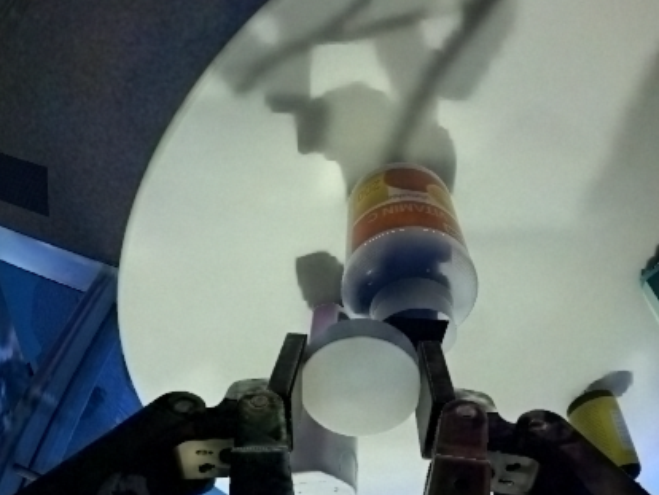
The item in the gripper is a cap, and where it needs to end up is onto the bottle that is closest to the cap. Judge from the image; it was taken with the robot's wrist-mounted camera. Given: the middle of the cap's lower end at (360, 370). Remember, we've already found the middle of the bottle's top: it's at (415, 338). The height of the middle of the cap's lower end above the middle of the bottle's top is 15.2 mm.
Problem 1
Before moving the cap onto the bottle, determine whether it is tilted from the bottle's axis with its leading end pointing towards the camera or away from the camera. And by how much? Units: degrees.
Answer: 21° away

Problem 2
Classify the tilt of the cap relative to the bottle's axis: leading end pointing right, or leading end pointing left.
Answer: left
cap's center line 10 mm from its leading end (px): (360, 386)
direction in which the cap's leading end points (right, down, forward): [0.09, -0.26, 0.96]
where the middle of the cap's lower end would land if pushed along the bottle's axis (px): (361, 337)
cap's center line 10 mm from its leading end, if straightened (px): (360, 394)
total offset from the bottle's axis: 20 mm
